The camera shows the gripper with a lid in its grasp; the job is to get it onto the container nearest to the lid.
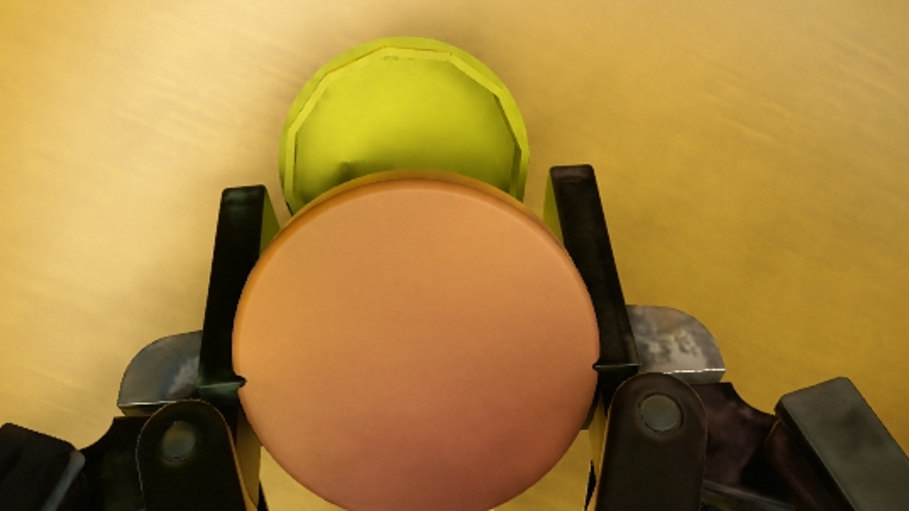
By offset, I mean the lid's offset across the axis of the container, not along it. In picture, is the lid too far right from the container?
No

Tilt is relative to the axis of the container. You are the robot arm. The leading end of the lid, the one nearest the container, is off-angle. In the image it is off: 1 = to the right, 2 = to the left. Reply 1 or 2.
1

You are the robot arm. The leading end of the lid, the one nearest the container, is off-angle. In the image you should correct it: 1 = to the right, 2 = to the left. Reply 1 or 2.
2

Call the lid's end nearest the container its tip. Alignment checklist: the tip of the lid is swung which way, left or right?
right

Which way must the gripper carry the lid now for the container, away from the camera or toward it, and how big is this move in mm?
Toward the camera, 17.7 mm.

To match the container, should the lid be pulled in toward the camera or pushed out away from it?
Pulled in

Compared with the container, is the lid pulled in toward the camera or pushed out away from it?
Pushed out
